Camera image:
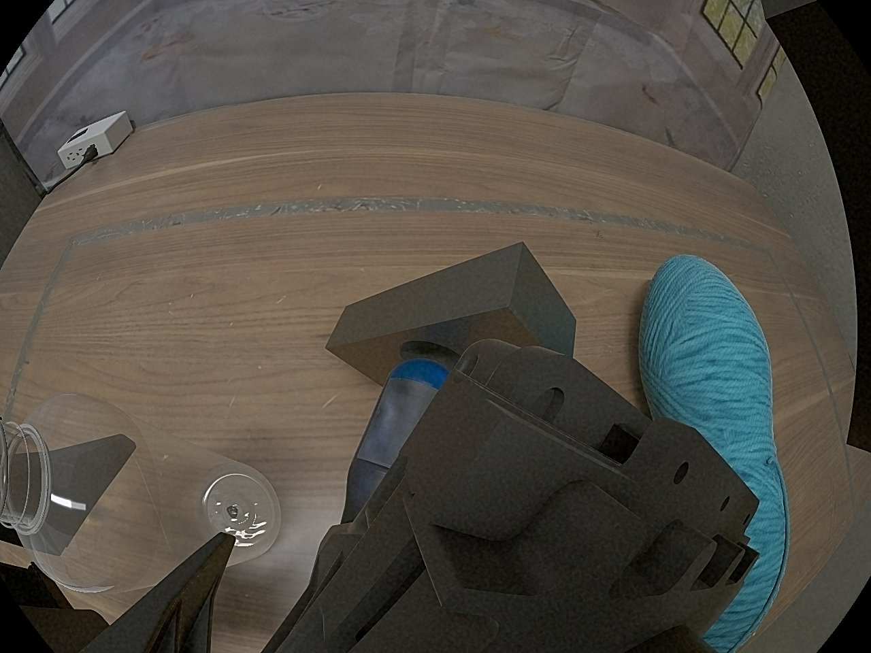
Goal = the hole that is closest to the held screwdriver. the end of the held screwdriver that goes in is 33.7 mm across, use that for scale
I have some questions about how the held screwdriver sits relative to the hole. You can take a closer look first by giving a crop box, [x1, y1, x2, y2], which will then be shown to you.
[350, 300, 510, 460]
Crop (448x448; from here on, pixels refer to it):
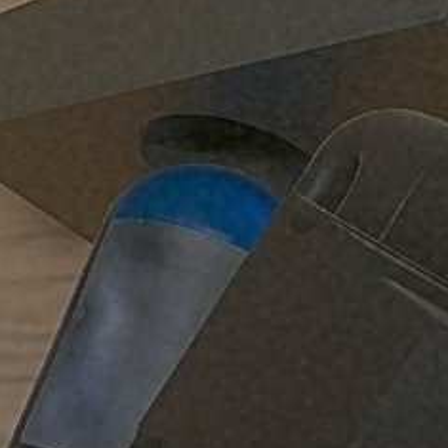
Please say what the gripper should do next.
It's lined up and straight, so slide it straight in.
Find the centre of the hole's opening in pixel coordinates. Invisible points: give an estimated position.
(236, 171)
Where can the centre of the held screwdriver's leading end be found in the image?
(231, 183)
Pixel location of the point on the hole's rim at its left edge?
(136, 137)
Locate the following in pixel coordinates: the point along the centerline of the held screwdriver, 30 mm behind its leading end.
(169, 351)
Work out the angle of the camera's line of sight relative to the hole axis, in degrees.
65.6°
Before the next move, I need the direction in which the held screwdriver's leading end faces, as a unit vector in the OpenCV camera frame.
[0.31, -0.81, 0.50]
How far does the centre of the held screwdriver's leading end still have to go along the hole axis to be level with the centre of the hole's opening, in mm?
2.1 mm
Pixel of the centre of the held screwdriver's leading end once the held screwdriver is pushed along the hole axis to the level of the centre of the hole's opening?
(235, 172)
